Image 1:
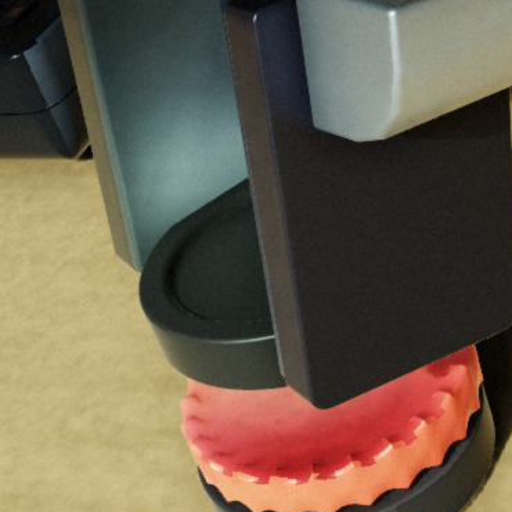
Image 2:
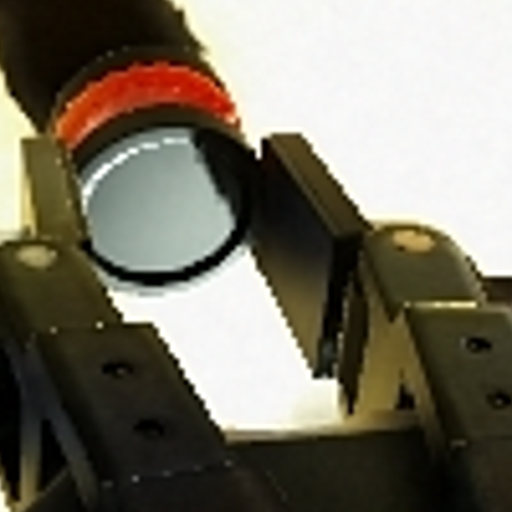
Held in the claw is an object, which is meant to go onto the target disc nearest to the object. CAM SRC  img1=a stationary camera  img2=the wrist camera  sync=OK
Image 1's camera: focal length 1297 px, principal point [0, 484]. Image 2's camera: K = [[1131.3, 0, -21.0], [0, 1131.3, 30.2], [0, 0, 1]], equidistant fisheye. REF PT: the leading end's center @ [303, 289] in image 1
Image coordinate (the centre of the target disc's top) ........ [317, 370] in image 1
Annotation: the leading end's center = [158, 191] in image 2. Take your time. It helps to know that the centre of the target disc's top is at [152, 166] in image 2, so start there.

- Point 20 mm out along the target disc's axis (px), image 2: [177, 245]
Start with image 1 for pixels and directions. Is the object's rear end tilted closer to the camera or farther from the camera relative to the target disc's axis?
Farther
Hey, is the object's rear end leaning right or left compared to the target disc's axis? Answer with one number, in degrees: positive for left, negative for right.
-1
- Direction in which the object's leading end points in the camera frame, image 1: [0.42, 0.70, 0.58]
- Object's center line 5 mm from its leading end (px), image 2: [163, 210]
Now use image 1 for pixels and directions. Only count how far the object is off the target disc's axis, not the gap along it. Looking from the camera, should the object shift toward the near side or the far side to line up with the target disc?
Near side
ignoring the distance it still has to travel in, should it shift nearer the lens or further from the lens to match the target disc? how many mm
nearer the lens, 2 mm
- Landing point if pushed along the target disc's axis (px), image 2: [147, 155]
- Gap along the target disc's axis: 9 mm
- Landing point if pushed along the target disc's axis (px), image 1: [328, 355]
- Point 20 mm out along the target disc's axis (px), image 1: [259, 224]
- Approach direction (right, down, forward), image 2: [-0.06, -0.48, 0.88]
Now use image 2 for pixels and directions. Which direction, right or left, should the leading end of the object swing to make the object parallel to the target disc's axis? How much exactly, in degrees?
Left, 1°
